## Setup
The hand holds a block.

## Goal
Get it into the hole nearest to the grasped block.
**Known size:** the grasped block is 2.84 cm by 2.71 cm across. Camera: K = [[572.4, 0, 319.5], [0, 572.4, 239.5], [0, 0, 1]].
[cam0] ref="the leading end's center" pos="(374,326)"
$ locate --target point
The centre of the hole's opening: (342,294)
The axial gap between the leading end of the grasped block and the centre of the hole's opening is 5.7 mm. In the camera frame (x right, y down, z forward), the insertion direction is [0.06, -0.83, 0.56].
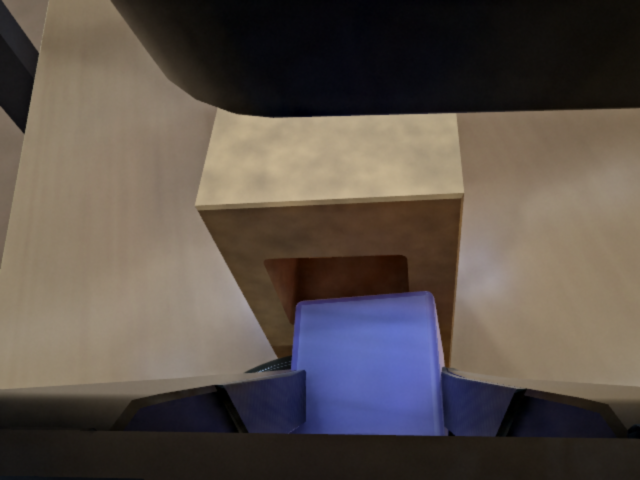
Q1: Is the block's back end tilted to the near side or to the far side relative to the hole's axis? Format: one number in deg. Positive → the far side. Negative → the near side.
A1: -1

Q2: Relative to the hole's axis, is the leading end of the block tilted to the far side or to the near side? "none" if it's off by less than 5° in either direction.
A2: none

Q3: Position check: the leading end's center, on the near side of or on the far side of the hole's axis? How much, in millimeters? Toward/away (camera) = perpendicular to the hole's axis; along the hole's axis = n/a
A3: 3 mm to the far side

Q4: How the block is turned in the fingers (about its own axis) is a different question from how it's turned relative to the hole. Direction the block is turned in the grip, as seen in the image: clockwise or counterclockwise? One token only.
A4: counterclockwise

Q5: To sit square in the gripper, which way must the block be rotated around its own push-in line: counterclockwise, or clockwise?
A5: It must be rotated clockwise, by 9 degrees.

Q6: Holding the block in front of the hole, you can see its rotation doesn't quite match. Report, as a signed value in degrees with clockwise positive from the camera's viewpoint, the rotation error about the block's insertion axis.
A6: -5 degrees

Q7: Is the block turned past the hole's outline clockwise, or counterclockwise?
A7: counterclockwise
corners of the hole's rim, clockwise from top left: (261,259), (407,254), (411,324), (291,325)
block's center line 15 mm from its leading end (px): (374,395)
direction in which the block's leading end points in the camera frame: [0.05, -0.81, 0.58]
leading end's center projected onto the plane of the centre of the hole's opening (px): (374,302)
